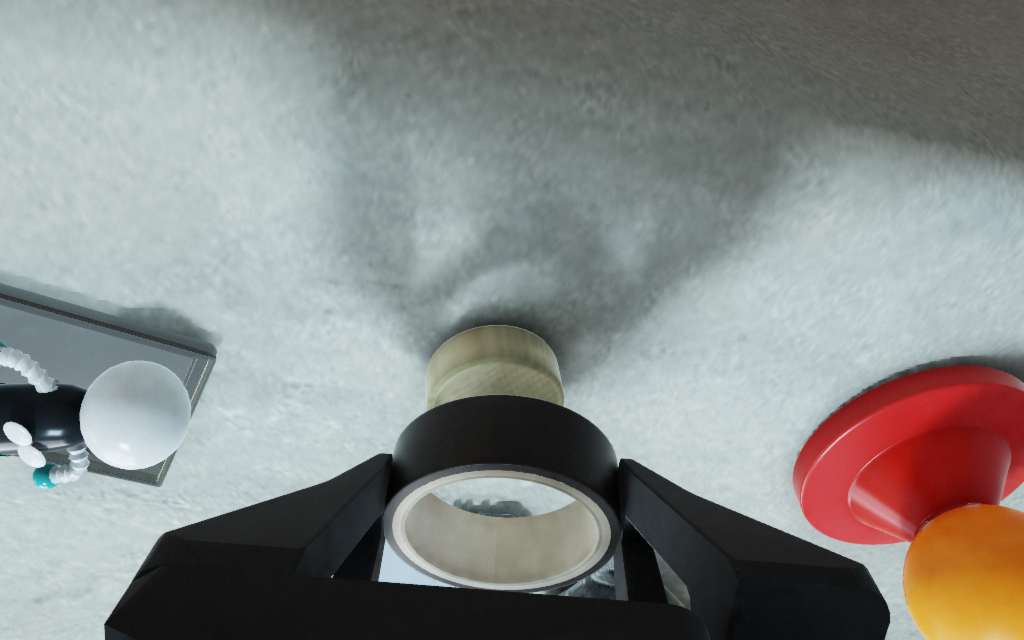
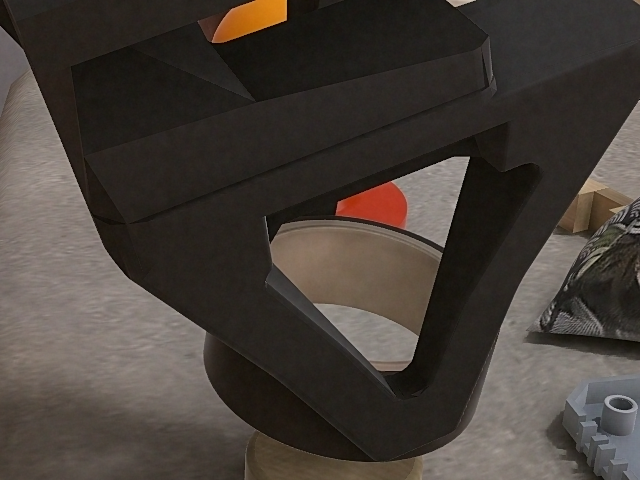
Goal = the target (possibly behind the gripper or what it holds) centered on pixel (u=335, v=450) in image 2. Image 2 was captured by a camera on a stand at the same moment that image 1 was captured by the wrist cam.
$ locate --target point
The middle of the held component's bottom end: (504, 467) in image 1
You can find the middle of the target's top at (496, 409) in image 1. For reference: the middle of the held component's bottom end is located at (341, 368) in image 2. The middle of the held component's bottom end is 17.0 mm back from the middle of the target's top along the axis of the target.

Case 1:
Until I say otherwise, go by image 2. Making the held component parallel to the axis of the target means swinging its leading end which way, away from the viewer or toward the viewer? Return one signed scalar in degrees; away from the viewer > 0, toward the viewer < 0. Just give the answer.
-6
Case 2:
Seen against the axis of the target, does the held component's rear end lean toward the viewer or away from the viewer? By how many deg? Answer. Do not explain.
6° toward
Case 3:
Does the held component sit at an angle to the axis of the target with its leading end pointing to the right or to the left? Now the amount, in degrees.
7° left
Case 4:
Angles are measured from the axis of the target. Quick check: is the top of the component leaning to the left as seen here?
No.
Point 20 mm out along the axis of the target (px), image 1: (505, 477)
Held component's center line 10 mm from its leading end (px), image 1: (502, 506)
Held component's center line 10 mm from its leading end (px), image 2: (351, 322)
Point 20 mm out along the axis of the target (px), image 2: (341, 354)
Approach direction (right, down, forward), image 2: [-0.05, 0.91, 0.42]
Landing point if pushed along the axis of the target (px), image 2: (335, 449)
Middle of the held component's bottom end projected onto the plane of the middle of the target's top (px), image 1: (497, 410)
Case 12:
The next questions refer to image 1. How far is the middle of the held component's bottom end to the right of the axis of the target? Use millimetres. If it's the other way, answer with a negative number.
0.2
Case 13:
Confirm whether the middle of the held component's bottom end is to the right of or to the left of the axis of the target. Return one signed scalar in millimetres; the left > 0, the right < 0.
-0.2
